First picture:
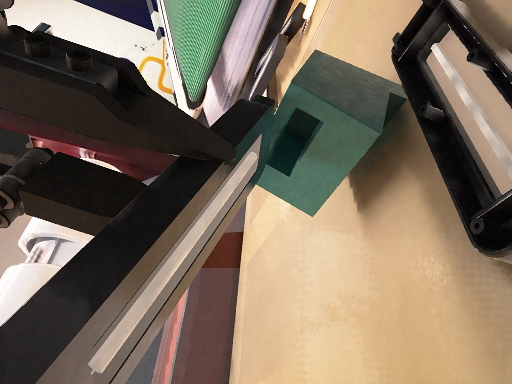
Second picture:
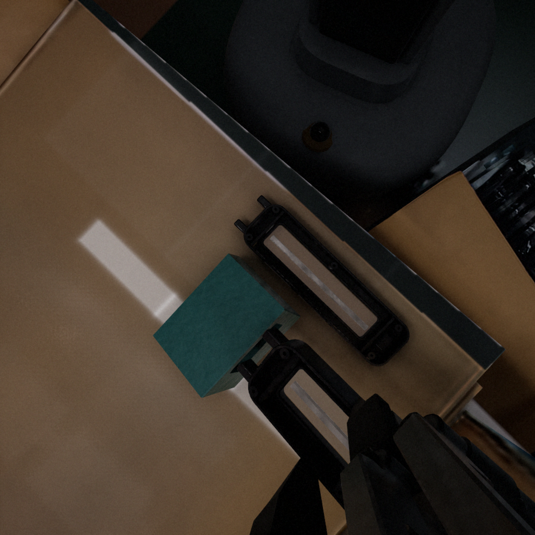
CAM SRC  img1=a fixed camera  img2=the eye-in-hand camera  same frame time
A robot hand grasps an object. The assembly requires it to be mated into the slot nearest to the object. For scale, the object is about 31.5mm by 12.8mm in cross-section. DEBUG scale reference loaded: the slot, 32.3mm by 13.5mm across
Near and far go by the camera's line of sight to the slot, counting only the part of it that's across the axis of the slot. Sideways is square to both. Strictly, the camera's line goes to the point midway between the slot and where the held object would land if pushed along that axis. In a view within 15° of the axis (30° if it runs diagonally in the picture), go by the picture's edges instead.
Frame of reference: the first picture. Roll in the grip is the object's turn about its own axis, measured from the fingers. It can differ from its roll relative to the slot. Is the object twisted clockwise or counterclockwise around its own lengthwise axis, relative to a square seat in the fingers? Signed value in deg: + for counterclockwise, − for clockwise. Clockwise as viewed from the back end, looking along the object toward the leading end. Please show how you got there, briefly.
Across its leading end, its midline runs from [253, 120] to [272, 126]
Square in the fingers, that would run from [253, 119] to [271, 128]
So it's rolled about 11° counterclockwise
So: 11

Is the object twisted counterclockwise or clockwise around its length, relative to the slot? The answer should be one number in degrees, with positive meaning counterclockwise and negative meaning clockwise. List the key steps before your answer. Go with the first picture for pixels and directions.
Across its leading end, its midline runs from [253, 120] to [272, 126]
Matched to the slot, that would run from [253, 118] to [271, 129]
So it's rolled about 17° counterclockwise
So: 17

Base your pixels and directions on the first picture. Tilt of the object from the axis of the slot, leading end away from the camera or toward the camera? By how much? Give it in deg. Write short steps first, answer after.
If it were straight, the object would be seen about 34° from end-on
It's seen about 34° from end-on
Its back end leans 34 - 34 = 0°
So: 0°

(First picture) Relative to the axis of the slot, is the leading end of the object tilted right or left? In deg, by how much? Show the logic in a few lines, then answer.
Leading end at [262, 123]
50 mm back along its center line: [204, 195]
If it were straight, that would be at [207, 198]
The difference has a component of 4.1 px left
At about 3.29 px/mm, that's 4.1 / 3.29 = 1.2 mm
Its back end leans asin(1.2 / 50) = 1° that way, so its leading end points right
So: Right, 1°

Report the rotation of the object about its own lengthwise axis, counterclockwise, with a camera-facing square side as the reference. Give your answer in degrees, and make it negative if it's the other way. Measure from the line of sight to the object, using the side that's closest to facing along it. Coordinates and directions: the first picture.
28

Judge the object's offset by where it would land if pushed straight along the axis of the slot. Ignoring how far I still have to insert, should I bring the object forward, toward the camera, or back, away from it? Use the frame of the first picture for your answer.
I should bring it back.

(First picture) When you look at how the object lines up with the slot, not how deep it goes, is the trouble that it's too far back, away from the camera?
No

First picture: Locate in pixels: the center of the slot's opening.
[291, 143]

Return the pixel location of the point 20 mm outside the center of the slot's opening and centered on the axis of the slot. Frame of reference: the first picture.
[276, 170]

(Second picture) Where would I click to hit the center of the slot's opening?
[256, 348]

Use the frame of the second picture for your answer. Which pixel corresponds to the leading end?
[255, 347]

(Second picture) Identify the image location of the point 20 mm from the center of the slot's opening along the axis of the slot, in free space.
[285, 380]

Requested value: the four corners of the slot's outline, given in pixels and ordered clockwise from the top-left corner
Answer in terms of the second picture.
[275, 323], [282, 324], [239, 371], [228, 373]

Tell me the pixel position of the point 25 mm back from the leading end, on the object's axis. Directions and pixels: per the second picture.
[296, 391]

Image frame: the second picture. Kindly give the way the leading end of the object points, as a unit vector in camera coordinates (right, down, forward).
[-0.68, -0.63, 0.38]

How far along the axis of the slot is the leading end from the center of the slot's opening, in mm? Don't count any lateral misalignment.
2.6 mm

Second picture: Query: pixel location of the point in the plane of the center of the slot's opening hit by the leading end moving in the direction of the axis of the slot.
[251, 343]

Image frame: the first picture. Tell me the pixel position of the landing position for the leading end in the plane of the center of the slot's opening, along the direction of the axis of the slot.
[264, 120]
